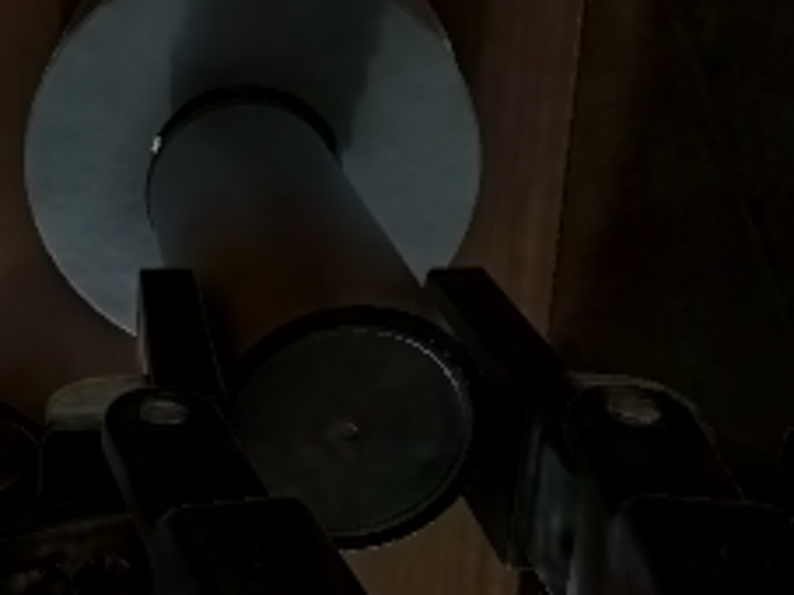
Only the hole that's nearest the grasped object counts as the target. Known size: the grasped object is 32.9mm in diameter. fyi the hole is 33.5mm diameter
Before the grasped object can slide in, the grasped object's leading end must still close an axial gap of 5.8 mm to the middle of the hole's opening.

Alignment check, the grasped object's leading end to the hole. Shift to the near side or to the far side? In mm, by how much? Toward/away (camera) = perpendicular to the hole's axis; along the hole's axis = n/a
near side, 0.2 mm
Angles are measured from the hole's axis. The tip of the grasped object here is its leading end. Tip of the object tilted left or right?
Left
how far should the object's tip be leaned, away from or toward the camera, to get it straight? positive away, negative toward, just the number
-4°
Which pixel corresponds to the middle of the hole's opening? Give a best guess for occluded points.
[245, 174]
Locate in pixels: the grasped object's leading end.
[240, 189]
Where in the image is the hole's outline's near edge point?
[249, 84]
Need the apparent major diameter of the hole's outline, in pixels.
193 px
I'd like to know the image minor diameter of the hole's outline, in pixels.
174 px
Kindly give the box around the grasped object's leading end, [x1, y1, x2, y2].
[144, 97, 335, 276]
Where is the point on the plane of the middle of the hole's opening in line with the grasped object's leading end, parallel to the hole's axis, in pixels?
[241, 175]
